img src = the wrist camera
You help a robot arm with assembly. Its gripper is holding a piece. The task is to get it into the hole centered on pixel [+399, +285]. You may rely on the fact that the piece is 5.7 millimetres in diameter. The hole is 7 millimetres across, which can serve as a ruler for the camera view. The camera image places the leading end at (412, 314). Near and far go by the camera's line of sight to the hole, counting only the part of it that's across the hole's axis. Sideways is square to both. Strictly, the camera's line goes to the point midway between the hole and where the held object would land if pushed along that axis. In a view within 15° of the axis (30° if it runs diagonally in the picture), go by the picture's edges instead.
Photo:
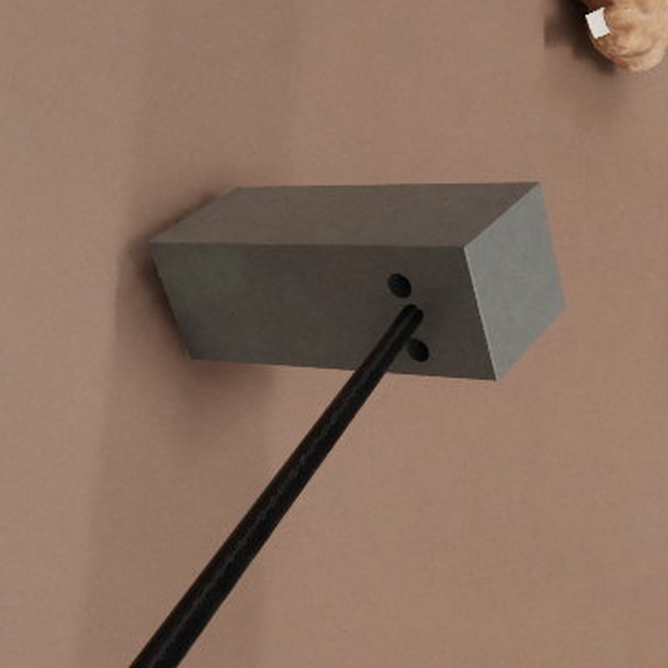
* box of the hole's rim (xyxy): [387, 273, 411, 298]
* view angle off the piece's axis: 29 deg
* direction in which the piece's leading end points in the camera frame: [0.16, -0.40, 0.90]
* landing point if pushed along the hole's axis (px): (422, 305)
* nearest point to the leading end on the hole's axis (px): (389, 294)
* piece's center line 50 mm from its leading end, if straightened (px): (291, 423)
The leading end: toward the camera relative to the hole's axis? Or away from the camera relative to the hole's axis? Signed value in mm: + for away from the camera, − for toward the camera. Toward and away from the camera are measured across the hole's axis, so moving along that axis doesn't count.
-1.4
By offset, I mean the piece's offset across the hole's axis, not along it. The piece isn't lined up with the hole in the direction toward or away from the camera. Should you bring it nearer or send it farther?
Farther
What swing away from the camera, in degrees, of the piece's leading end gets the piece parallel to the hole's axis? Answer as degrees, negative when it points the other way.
-16
